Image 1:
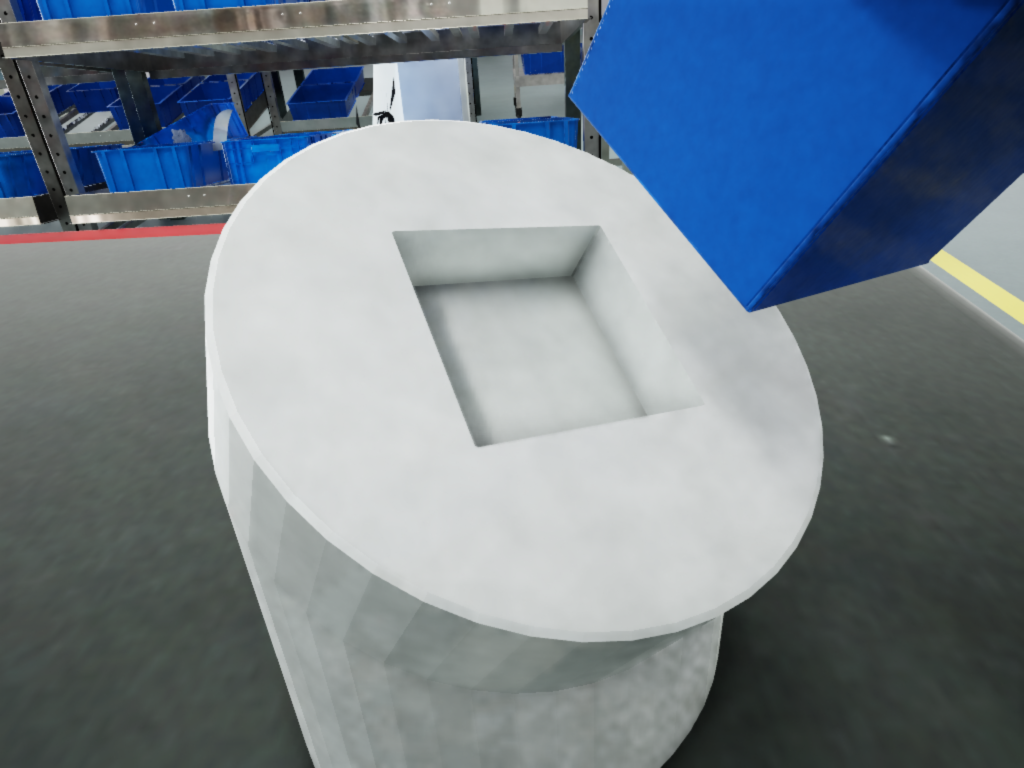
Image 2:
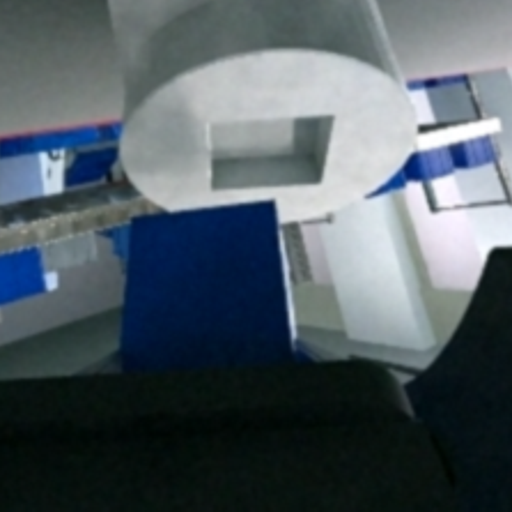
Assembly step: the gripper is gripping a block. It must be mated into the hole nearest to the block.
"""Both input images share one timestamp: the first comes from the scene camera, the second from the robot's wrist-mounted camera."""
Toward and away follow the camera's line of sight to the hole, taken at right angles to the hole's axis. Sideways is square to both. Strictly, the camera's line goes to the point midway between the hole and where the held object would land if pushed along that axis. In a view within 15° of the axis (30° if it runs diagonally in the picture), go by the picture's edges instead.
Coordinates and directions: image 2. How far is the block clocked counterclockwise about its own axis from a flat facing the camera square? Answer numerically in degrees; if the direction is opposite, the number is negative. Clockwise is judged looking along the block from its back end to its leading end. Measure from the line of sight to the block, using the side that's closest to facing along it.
9
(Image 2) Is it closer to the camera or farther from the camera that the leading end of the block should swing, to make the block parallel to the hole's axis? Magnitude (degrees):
1° farther
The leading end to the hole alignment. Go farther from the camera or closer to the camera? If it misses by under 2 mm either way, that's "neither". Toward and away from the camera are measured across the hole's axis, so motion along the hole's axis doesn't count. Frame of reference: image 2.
farther
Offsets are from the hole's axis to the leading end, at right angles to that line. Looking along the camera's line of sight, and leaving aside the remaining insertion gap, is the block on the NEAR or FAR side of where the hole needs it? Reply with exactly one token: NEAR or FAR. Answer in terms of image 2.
NEAR
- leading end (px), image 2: (214, 239)
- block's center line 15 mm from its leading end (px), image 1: (814, 95)
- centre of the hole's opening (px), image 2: (268, 155)
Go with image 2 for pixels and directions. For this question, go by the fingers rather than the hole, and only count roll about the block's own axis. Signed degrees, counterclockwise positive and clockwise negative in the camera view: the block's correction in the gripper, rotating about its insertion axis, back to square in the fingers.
-10°
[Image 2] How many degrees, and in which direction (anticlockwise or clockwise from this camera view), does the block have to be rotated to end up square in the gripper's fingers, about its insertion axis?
10°, clockwise
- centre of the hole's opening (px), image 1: (548, 318)
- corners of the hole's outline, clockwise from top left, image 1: (391, 231), (600, 225), (705, 405), (475, 447)
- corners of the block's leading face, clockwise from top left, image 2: (130, 216), (275, 198), (286, 259), (165, 273)
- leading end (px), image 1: (751, 182)
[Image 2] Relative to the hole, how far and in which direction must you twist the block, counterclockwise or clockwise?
Twist it 8° clockwise.
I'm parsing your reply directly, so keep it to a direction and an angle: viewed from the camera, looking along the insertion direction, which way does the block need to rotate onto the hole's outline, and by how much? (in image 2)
clockwise 8°
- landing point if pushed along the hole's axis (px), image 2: (211, 155)
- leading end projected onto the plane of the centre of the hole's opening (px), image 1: (652, 319)
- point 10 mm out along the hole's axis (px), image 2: (271, 179)
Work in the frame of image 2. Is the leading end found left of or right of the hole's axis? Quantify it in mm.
22 mm left
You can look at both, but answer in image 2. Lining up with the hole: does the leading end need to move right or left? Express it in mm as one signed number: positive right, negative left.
22
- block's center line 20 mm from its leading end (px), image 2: (216, 303)
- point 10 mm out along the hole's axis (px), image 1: (569, 279)
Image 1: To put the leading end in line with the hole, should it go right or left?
left
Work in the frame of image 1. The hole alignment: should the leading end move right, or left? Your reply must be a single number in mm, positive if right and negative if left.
-16
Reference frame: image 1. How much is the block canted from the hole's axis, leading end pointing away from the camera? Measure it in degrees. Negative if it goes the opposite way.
-1
